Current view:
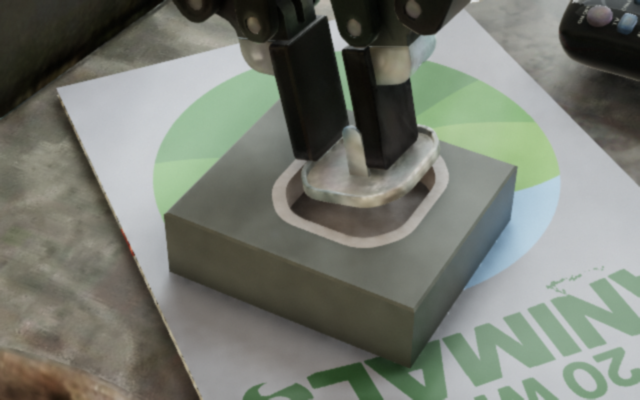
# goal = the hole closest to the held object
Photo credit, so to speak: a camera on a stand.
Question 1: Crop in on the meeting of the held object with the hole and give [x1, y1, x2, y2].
[210, 50, 550, 390]
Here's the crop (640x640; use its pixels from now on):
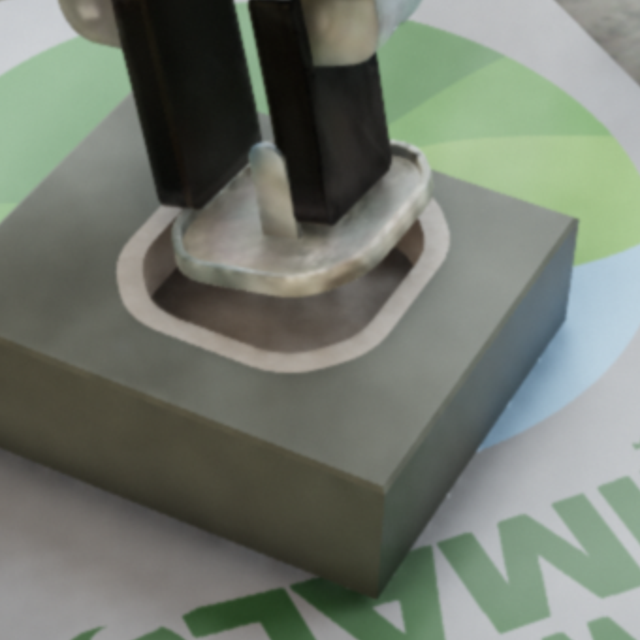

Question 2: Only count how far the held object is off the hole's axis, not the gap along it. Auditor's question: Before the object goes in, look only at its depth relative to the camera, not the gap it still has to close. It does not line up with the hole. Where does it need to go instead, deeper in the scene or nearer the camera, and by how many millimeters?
Nearer the camera, 2.2 mm

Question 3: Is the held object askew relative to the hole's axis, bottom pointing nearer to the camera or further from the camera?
Nearer

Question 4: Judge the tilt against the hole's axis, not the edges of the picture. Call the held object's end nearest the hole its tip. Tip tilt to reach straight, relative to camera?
7.0° away from the camera.

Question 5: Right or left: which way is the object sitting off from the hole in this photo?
right

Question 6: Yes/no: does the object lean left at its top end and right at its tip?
yes

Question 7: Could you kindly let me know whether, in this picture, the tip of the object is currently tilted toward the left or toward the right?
The tip is tilted toward the right.
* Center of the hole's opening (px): [284, 252]
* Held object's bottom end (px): [304, 220]
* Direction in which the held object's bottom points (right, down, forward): [0.18, 0.83, 0.53]
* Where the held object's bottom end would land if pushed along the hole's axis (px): [303, 243]
